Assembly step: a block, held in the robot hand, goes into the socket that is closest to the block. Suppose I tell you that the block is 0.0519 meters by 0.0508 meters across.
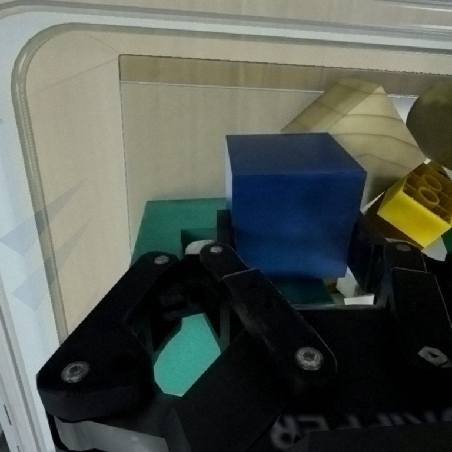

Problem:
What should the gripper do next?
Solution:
Tilt the block's rear end 4 degrees away from the camera, pivoting on its leading end. Twist it 2 degrees counterclockwise, as seen from its rear end. Shift the block 2.48 cm left. Then slide it straight in.
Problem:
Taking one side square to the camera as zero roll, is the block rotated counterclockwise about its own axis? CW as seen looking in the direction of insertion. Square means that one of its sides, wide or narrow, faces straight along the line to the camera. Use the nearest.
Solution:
yes
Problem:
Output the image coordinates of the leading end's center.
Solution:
(279, 248)
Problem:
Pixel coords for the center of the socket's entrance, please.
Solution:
(231, 249)
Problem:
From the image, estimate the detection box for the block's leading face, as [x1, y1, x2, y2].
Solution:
[226, 221, 345, 282]
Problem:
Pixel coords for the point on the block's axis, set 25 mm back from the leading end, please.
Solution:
(282, 205)
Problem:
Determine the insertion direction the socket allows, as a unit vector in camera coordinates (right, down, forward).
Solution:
[0.01, 0.89, 0.46]
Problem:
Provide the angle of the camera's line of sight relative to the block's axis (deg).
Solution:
55
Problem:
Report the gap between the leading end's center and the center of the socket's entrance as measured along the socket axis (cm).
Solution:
0.22
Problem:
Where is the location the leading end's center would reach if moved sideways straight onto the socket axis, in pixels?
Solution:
(231, 246)
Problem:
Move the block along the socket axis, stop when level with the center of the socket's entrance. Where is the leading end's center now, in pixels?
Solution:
(278, 251)
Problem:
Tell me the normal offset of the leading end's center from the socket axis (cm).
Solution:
2.48
